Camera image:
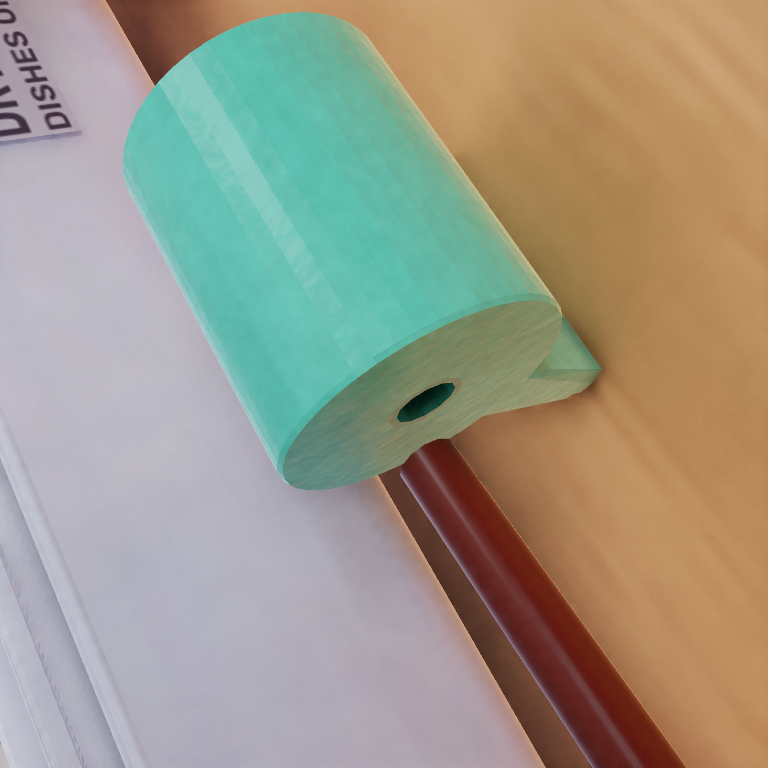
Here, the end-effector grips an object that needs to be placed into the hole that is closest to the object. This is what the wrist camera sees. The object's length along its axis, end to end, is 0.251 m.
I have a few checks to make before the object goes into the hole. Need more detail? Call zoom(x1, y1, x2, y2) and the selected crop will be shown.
zoom(250, 330, 660, 740)
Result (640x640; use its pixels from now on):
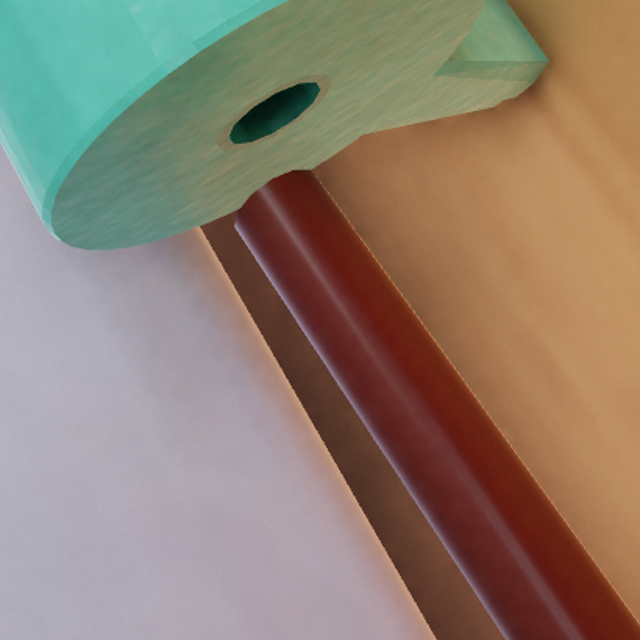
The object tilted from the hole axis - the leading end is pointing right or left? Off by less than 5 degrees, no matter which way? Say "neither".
neither
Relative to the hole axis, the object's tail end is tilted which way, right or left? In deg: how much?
3 degrees right
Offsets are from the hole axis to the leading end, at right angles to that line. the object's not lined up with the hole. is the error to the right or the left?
to the left
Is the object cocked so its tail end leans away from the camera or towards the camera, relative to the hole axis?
Towards
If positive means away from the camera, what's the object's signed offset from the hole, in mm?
-1.8 mm
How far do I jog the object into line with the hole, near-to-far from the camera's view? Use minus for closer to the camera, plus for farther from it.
+1.8 mm
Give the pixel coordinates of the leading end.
(275, 201)
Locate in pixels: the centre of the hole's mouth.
(274, 113)
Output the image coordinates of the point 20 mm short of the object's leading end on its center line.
(446, 448)
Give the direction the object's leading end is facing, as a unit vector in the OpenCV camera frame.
[-0.49, -0.70, 0.52]
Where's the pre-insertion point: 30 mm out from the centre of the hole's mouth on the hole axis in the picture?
(513, 500)
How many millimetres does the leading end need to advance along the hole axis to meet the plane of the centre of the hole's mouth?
6.0 mm
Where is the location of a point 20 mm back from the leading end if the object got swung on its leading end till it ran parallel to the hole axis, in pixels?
(435, 467)
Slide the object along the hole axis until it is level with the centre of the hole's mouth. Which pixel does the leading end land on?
(232, 129)
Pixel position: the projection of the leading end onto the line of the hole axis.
(318, 183)
